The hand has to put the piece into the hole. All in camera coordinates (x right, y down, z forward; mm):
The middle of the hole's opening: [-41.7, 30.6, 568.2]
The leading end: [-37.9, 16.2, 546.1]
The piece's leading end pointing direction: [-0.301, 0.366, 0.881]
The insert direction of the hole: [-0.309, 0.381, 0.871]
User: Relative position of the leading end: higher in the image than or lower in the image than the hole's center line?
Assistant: higher
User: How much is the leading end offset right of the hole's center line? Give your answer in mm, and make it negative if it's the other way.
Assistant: -4.5
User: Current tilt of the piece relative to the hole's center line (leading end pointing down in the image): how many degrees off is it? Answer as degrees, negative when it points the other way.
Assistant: -1
